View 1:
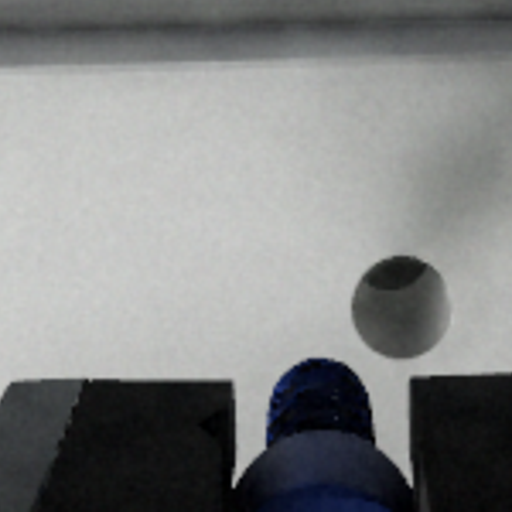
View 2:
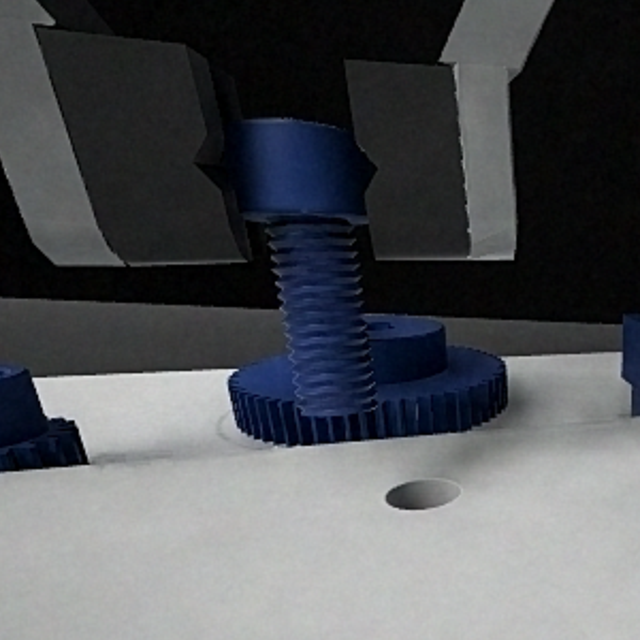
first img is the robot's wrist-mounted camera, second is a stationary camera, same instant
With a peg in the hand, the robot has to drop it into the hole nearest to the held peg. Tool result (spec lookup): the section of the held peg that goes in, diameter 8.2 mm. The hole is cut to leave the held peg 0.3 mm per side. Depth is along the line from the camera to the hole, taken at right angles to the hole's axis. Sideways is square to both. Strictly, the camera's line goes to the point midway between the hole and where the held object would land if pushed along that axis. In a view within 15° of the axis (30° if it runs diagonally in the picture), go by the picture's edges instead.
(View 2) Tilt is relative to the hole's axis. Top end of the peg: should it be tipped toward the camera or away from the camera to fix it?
toward

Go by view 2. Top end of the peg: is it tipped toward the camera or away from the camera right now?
away

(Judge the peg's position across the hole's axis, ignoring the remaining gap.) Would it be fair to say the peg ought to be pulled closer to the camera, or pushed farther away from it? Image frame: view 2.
pushed

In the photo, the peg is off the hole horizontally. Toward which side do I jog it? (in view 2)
The right side

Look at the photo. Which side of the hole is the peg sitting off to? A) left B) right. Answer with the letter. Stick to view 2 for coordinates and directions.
A
